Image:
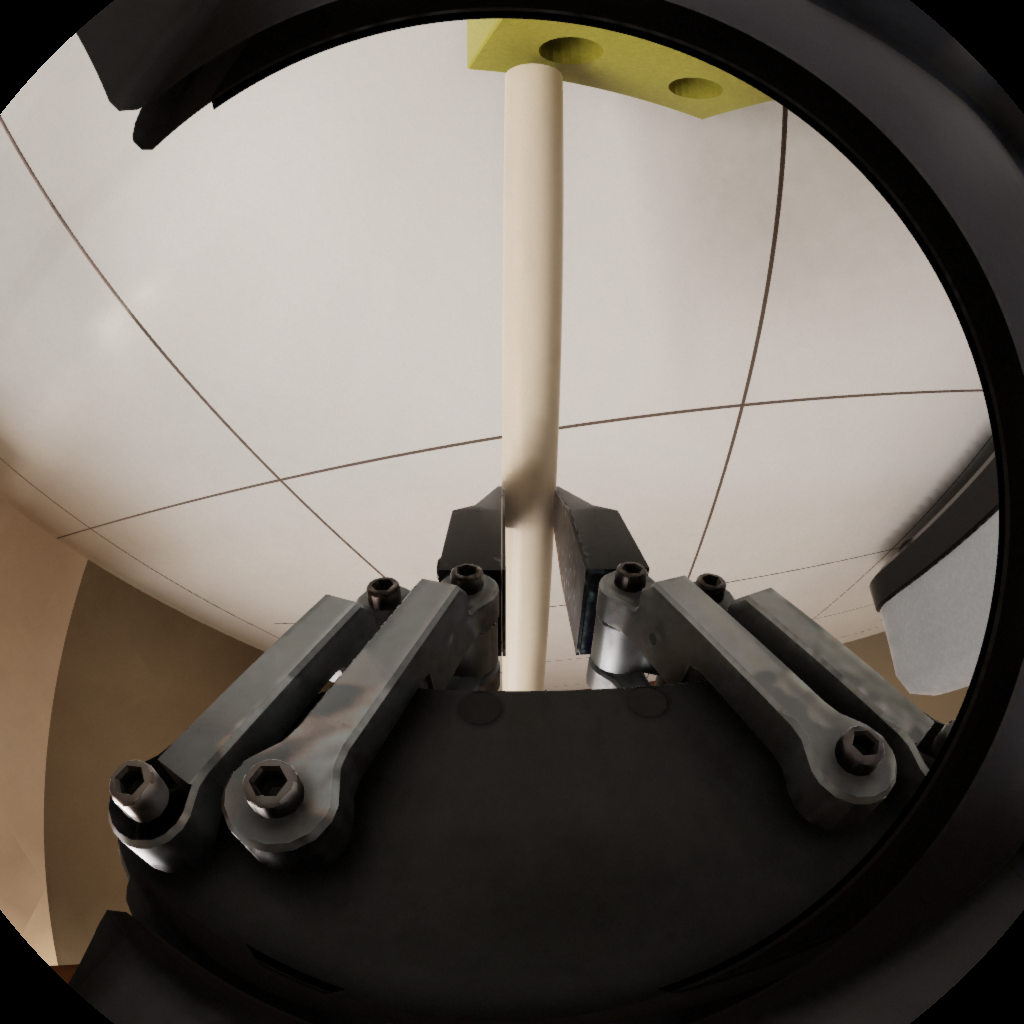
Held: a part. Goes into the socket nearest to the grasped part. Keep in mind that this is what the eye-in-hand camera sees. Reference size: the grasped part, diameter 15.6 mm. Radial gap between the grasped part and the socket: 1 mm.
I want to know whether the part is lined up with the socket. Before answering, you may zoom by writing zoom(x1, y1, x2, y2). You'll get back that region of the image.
zoom(410, 0, 650, 240)
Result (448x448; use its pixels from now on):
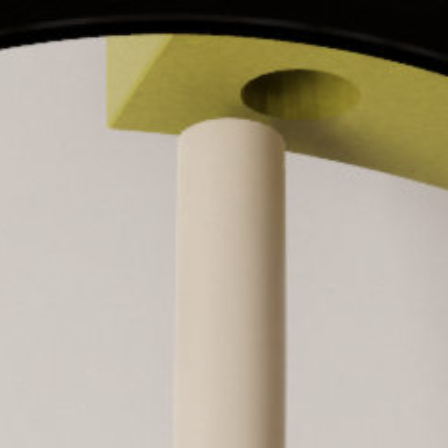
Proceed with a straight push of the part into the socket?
Not yet. Swing the part's back end 6 degrees farther from the camera, pivoting on its leading end. Move the part 10 mm right and 1 mm closer to the camera. Then slide it straight in.
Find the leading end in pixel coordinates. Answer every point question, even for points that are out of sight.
x=230, y=143
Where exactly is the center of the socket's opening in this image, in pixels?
x=300, y=95
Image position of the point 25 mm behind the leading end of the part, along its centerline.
x=230, y=277
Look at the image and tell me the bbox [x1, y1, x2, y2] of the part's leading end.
[177, 118, 284, 167]
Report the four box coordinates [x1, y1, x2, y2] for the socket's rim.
[240, 69, 360, 119]
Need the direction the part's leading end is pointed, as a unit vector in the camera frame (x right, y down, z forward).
[0.01, -0.92, -0.40]
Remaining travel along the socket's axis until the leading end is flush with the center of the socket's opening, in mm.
9 mm
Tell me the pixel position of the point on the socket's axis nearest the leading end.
x=302, y=139
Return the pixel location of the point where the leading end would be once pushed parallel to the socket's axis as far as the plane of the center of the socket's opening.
x=229, y=100
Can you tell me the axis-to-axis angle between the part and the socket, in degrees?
6
